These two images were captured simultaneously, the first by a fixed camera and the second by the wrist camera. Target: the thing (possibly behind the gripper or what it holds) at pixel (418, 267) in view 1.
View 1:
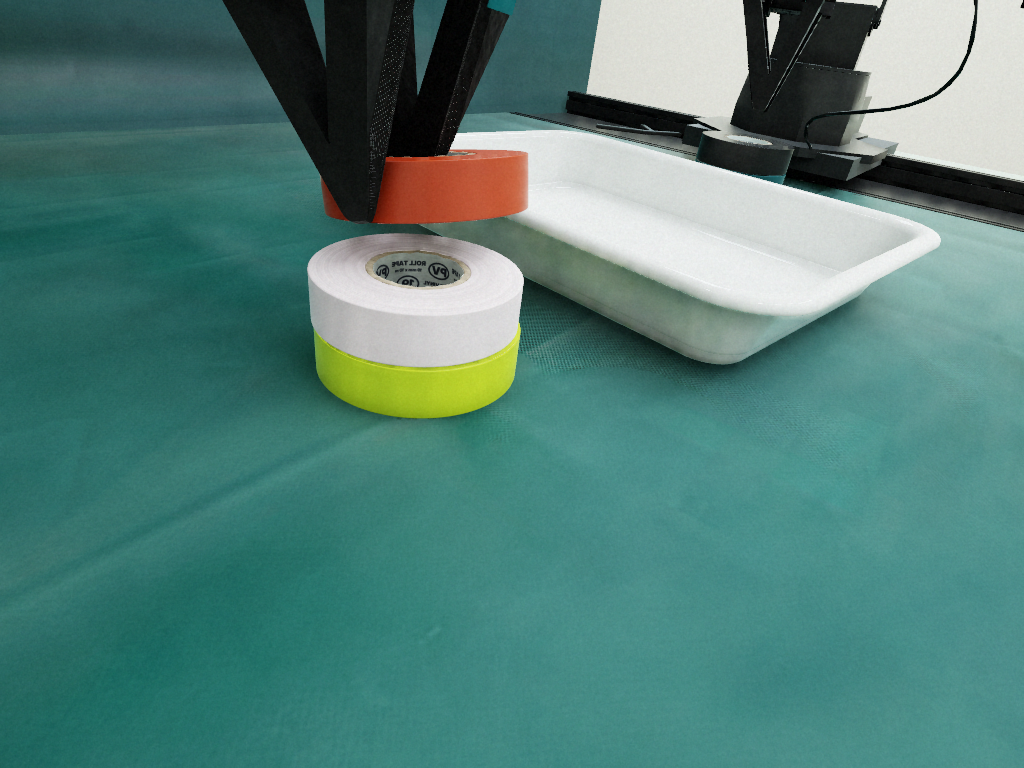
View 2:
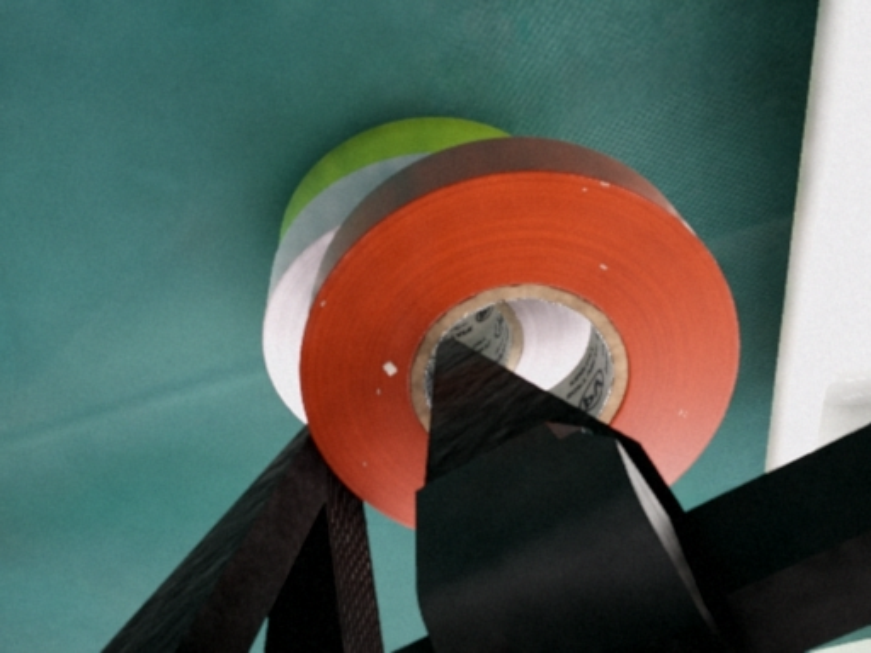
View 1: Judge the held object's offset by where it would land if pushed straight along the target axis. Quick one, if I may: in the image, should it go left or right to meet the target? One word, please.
left

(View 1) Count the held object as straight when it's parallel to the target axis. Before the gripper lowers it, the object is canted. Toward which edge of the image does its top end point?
Left

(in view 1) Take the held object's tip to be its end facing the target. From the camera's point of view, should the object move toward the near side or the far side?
Toward the near side.

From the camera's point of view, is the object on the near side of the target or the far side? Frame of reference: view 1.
The far side.

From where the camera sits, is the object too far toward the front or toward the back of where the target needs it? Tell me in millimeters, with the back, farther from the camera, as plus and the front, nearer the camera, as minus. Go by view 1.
+21 mm

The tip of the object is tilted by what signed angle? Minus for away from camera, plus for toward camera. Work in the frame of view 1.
+9°
